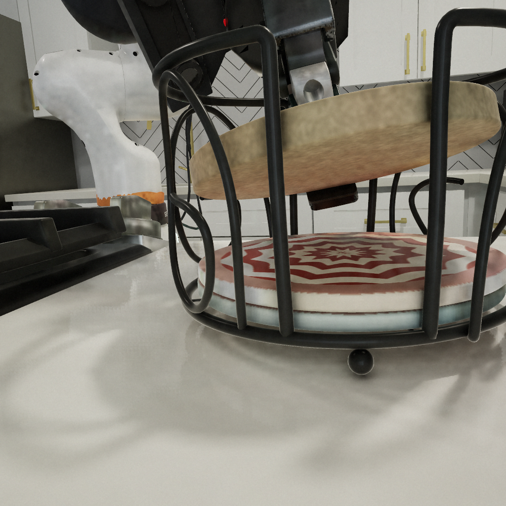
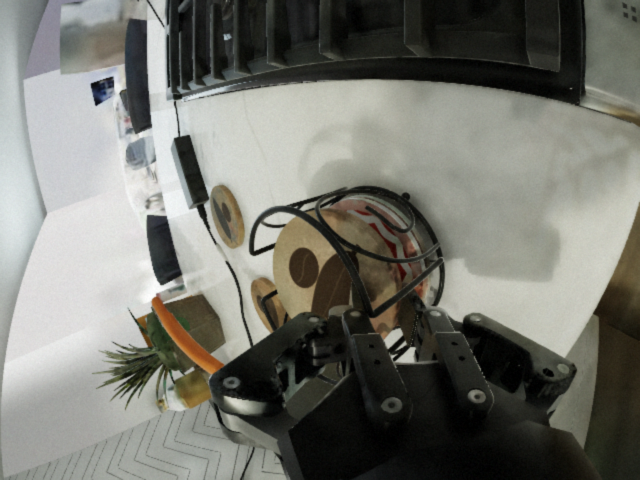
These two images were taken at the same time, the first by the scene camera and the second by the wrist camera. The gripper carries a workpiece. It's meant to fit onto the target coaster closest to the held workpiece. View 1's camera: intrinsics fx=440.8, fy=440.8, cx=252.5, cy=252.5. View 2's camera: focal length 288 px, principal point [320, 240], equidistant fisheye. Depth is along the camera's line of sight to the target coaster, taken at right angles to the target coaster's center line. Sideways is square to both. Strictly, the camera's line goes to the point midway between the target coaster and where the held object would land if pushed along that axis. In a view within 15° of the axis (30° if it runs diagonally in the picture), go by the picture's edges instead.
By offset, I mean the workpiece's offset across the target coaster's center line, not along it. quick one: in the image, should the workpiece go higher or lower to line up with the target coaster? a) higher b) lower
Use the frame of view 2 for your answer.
b
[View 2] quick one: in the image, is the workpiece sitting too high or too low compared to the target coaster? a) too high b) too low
a
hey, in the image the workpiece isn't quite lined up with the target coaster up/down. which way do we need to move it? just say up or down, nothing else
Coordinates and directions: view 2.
down
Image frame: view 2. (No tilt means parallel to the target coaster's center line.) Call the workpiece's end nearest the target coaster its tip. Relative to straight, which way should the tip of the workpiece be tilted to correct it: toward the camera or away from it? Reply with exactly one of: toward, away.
toward
